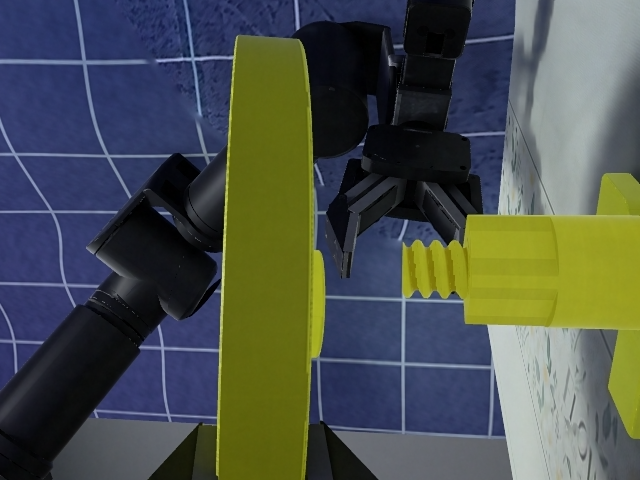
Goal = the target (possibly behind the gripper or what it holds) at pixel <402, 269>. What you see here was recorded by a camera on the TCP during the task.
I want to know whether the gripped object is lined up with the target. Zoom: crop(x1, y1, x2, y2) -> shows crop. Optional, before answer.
crop(160, 220, 420, 480)
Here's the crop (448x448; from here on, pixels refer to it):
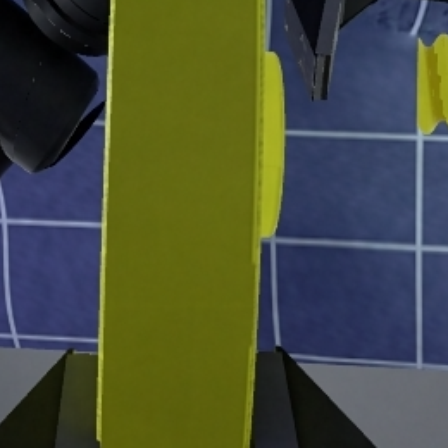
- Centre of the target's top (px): (418, 84)
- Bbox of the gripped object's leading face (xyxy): [262, 52, 285, 237]
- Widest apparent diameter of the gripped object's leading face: 185 px
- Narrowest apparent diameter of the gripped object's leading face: 22 px
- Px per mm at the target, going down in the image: 4.6
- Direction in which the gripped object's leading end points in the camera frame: [0.99, 0.03, 0.12]
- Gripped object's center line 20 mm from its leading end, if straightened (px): (185, 141)
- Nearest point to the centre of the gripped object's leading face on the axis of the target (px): (272, 82)
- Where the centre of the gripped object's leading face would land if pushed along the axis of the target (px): (417, 147)
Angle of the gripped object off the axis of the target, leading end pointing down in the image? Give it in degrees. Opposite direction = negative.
+0.2
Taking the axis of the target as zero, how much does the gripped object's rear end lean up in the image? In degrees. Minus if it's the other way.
+0.2
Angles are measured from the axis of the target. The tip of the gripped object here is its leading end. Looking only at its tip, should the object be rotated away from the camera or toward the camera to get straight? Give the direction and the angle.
Toward the camera, 15.0°
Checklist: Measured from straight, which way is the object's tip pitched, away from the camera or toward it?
The tip is pitched 15.0° away from the camera.
